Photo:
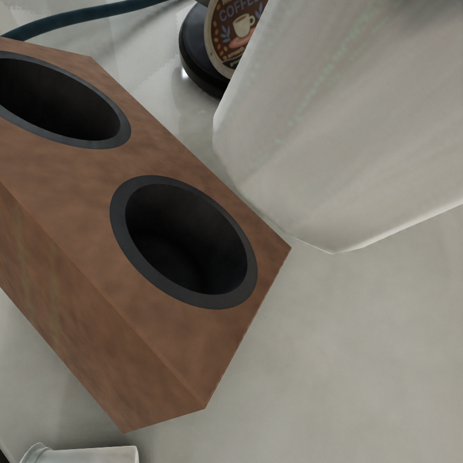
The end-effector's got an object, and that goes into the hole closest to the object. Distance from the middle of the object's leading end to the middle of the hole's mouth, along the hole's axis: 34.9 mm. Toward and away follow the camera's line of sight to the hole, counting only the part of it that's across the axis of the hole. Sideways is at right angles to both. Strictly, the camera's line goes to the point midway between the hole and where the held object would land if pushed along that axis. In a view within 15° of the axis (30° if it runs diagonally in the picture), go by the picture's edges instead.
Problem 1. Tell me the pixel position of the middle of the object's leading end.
[288, 176]
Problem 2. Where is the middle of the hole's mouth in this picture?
[192, 232]
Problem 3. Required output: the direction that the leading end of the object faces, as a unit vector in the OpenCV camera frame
[-0.43, 0.51, 0.75]
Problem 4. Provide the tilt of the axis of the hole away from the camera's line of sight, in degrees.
54
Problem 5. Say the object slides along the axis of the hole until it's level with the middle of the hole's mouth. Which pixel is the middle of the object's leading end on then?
[196, 270]
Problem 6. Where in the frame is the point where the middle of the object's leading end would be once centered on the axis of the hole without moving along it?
[267, 139]
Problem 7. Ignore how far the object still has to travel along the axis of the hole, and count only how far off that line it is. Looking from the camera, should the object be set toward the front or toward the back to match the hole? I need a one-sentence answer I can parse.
It should be set toward the back.
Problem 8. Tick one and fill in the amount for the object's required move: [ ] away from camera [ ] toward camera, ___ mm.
Away from camera, 12 mm
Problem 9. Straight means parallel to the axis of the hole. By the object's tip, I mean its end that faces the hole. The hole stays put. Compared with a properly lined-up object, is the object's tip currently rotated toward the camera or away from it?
The tip is rotated 7° away from the camera.
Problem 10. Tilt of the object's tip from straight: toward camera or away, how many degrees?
Away, 7°
